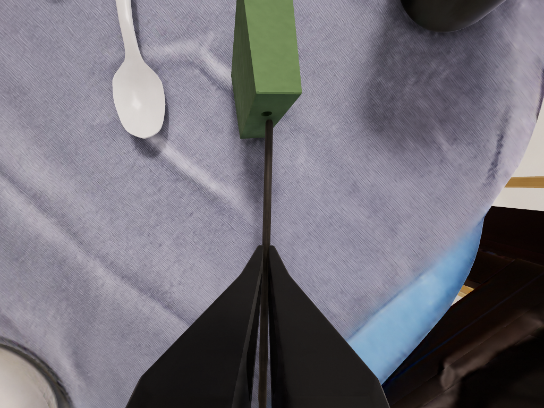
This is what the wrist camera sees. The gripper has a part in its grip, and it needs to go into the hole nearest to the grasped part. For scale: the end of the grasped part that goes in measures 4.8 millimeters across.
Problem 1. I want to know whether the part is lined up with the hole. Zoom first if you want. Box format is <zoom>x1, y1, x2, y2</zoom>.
<zoom>220, 90, 320, 190</zoom>
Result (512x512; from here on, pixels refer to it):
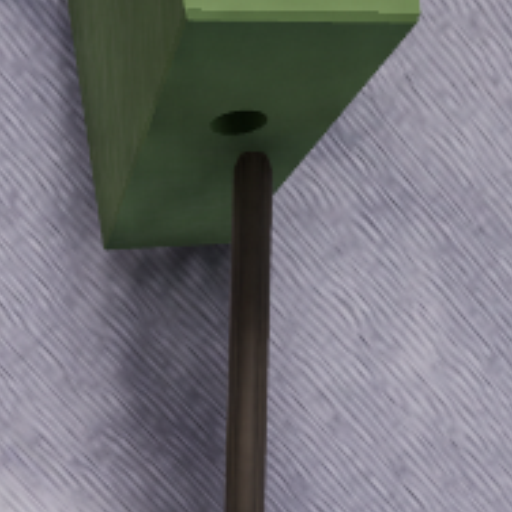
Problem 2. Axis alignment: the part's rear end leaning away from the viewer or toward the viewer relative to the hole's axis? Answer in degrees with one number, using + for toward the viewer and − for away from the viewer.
-1
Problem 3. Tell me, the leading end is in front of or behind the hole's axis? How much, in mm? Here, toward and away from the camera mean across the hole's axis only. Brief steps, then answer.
Leading end at (253, 156), hole at (238, 122)
Gap along the axis ≈ 0.6 mm
Pushed straight in, it lands at (252, 150)
Its miss has a component of 29.1 px away from the viewer
Scale that way ≈ 3.58 px/mm
Offset = 29.1 / 3.58 = 8.1 mm
=> behind, 8.1 mm
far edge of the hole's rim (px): (240, 134)
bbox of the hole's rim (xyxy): [209, 110, 267, 134]
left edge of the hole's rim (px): (209, 127)
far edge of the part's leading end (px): (254, 163)
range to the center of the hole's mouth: 10.1 cm
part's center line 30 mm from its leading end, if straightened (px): (287, 428)
